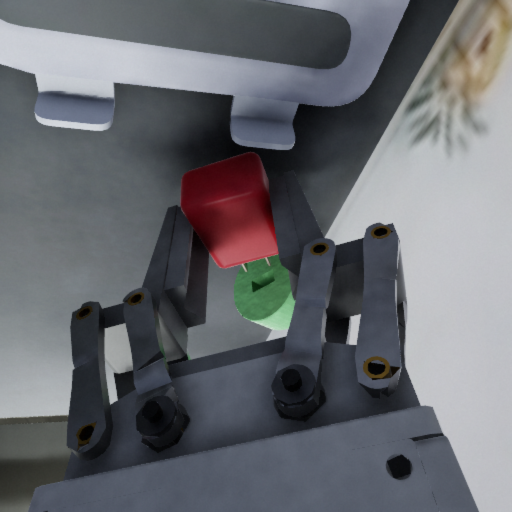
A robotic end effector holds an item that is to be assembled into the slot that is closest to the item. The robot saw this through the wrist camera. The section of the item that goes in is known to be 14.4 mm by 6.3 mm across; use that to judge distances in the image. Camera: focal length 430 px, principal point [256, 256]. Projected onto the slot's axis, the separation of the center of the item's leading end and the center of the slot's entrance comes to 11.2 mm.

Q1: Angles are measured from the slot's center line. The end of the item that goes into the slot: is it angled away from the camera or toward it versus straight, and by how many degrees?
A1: Away from the camera, 15°

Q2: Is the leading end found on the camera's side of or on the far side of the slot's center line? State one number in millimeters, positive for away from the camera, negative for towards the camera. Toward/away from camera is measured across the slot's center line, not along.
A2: -3

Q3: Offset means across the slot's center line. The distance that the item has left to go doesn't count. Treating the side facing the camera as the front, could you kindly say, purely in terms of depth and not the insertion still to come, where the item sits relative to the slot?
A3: In front of it

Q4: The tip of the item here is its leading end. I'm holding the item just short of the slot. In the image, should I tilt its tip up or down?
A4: Up

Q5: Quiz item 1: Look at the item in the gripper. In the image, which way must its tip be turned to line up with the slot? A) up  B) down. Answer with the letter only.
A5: A

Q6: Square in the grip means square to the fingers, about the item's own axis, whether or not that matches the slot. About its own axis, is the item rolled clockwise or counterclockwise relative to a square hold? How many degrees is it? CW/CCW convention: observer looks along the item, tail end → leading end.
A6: 2° clockwise

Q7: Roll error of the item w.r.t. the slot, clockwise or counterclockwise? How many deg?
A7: 2° counterclockwise

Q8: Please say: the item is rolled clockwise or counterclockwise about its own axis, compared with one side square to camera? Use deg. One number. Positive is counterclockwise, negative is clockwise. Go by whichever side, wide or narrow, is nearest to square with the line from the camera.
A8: -16
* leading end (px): [257, 264]
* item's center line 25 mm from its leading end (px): [242, 235]
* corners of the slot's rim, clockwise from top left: [251, 280], [273, 268], [274, 281], [252, 292]
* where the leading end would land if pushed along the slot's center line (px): [271, 271]
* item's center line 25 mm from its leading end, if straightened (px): [223, 246]
